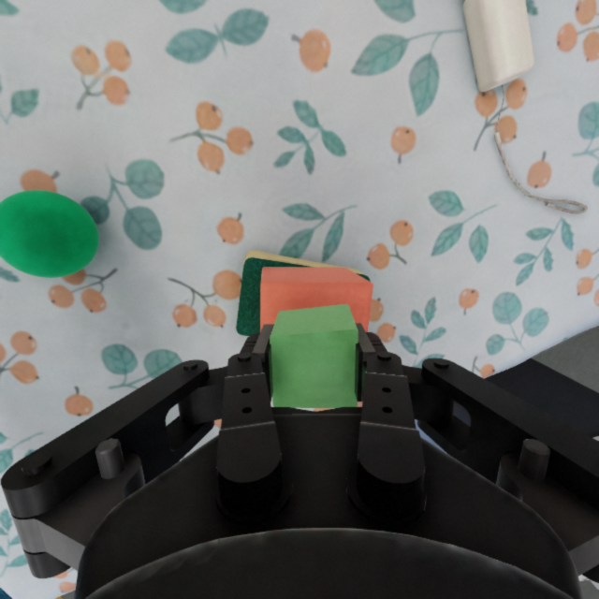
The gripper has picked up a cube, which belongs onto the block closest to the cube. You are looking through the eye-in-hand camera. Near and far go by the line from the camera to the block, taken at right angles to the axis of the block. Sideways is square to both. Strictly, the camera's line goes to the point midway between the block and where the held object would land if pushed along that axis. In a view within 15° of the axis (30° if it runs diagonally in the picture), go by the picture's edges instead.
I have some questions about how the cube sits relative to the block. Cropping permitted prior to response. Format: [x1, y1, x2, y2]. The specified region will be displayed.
[180, 220, 400, 440]
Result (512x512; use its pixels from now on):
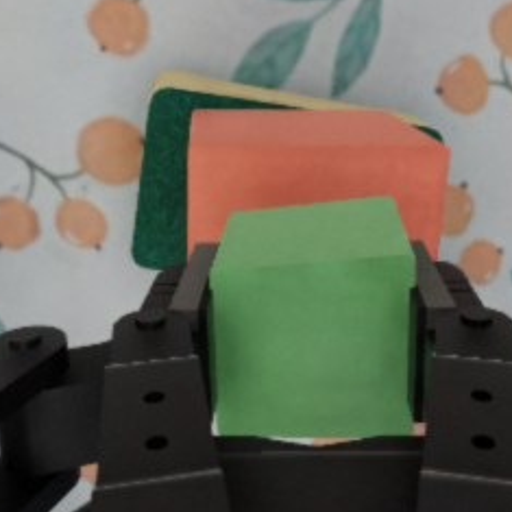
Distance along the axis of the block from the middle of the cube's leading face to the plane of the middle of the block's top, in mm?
25.0 mm
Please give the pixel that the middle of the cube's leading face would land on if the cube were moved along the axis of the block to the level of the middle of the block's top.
(298, 240)
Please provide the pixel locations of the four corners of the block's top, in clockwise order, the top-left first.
(186, 141), (452, 146), (428, 390), (185, 395)
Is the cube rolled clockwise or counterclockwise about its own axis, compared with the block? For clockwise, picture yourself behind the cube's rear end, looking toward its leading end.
counterclockwise
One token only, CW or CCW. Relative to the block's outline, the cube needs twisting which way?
CW
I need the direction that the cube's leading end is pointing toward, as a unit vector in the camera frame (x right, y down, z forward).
[0.02, -0.23, 0.97]
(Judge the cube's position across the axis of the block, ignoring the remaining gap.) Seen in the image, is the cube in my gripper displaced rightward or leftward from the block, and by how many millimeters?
Leftward, 0.9 mm
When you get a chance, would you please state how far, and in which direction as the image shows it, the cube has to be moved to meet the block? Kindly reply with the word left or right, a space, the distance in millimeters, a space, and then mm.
right 0.9 mm
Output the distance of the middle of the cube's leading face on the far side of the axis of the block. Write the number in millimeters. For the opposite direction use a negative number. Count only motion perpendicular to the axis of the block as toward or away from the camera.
-10.8
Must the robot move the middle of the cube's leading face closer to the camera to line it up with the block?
no
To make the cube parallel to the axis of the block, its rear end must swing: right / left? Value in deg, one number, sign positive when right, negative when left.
6
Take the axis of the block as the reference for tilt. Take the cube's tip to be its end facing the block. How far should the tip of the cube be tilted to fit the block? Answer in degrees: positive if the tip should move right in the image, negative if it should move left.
-6°
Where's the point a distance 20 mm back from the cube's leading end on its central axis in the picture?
(313, 308)
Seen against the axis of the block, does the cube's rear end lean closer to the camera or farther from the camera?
closer
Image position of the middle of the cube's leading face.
(311, 274)
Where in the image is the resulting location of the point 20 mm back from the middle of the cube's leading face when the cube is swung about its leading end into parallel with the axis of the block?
(325, 309)
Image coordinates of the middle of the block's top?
(315, 273)
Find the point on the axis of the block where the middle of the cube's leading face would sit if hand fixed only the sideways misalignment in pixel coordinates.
(331, 311)
